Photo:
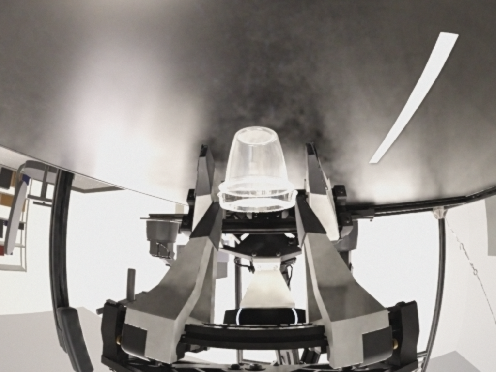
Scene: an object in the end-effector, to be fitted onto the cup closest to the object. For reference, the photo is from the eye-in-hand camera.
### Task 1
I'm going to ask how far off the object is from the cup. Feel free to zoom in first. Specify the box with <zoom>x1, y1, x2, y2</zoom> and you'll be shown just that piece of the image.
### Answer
<zoom>180, 150, 310, 280</zoom>
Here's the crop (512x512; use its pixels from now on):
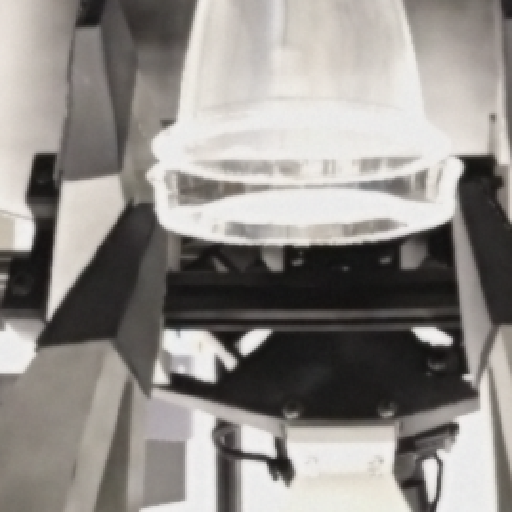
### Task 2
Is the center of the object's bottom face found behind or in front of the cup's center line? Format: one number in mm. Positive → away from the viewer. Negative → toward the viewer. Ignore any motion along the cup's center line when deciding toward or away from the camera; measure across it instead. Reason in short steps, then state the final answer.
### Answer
Leading end at [305, 177], cup at [300, 158]
Gap along the axis ≈ 2.4 mm
Pushed straight on, it lands at [305, 162]
Its miss has a component of 3.2 px away from the viewer
Scale that way ≈ 1.38 px/mm
Offset = 3.2 / 1.38 = 2.3 mm
=> 2.3
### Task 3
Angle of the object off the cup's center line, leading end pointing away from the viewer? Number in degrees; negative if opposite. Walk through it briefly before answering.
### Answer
If it were straight, the object would be seen about 79° from end-on
It's seen about 79° from end-on
Its tail end leans 79 - 79 = 0°
=> 0
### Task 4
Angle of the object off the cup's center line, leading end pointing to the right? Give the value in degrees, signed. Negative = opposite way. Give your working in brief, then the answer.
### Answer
Leading end at [305, 177]
10 mm back along its center line: [306, 243]
If it were straight, that would be at [305, 243]
The difference has a component of 1.4 px to the right
At about 6.72 px/mm, that's 1.4 / 6.72 = 0.2 mm
Its tail end leans asin(0.2 / 10) = 1° that way, so its leading end points to the left
=> -1
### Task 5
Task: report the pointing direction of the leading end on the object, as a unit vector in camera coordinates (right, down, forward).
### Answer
[-0.02, -0.97, 0.24]
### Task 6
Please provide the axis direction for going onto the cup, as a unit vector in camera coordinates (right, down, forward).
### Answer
[0.00, -0.97, 0.23]
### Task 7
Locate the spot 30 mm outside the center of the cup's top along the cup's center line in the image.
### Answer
[301, 362]
